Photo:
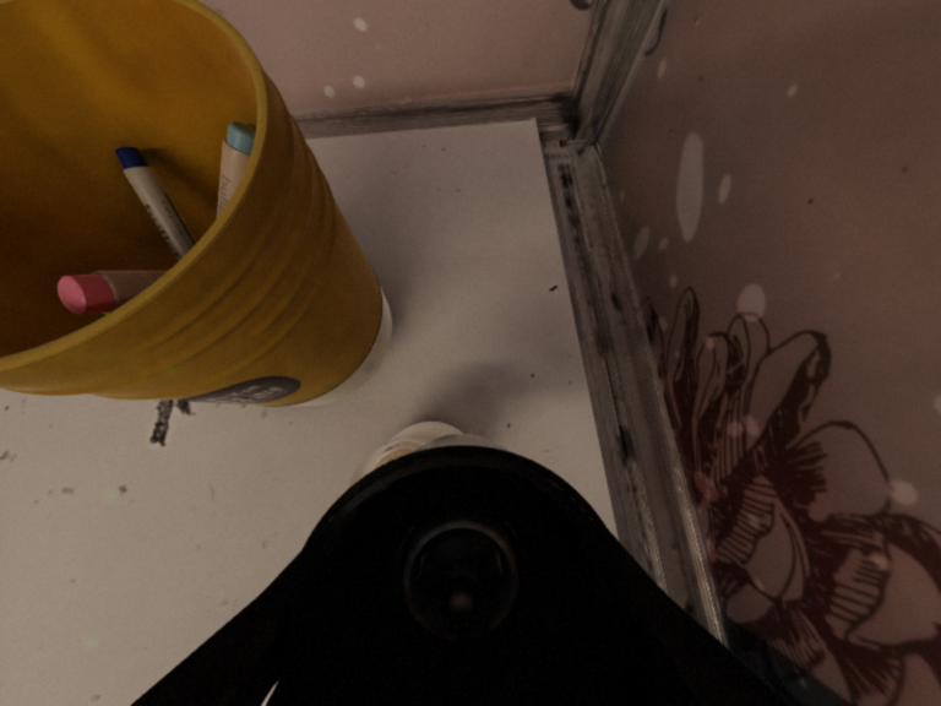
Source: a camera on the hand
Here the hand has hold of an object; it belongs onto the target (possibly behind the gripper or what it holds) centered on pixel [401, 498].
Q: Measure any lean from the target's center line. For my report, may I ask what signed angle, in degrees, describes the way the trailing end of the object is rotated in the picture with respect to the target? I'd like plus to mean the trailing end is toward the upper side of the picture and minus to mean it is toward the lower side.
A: -11°

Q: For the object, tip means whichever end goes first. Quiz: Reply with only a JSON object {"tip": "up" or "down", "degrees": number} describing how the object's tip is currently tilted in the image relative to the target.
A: {"tip": "up", "degrees": 11}

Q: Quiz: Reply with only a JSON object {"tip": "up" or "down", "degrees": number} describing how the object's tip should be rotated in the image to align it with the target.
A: {"tip": "down", "degrees": 11}

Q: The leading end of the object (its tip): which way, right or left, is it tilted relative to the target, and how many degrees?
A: Left, 2°

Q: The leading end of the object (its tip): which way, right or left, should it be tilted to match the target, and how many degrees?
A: Right, 2°

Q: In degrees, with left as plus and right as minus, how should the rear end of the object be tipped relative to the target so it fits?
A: +2°

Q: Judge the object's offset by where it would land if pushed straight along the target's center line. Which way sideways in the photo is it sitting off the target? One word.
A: right

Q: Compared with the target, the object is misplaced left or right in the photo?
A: Right
